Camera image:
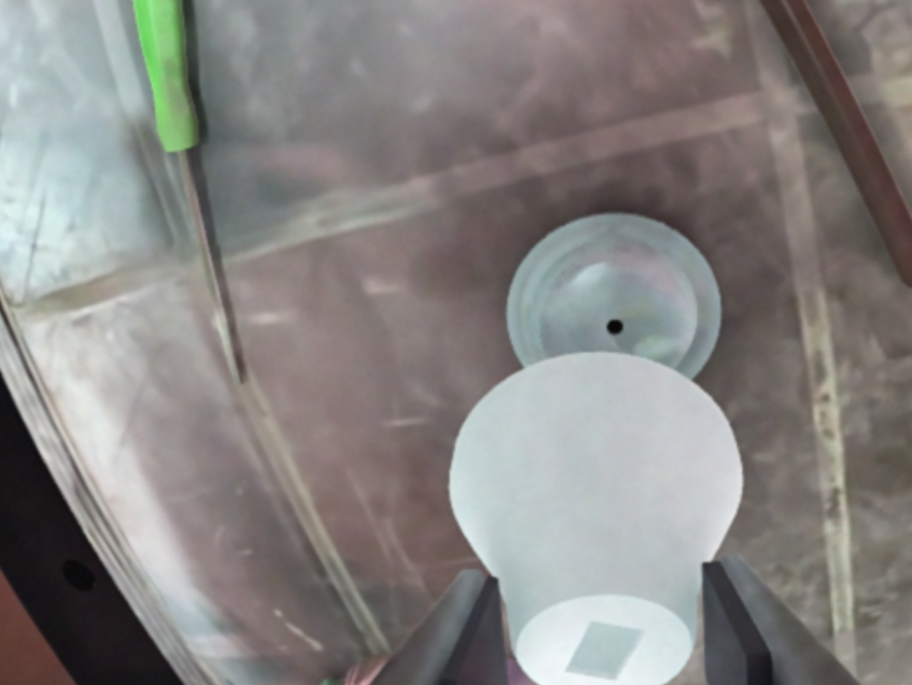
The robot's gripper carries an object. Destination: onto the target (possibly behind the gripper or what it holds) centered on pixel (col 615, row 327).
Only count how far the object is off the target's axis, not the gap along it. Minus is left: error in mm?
-5.4 mm

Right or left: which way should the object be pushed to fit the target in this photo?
It should be pushed to the right.

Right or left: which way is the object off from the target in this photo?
It's off to the left.

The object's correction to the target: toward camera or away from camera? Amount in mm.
Toward camera, 18.0 mm.

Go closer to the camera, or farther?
Closer.

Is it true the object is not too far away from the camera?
No

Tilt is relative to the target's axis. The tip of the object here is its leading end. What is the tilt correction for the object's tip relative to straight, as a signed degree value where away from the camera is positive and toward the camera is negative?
+5°

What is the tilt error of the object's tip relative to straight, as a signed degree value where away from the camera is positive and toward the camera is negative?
-5°
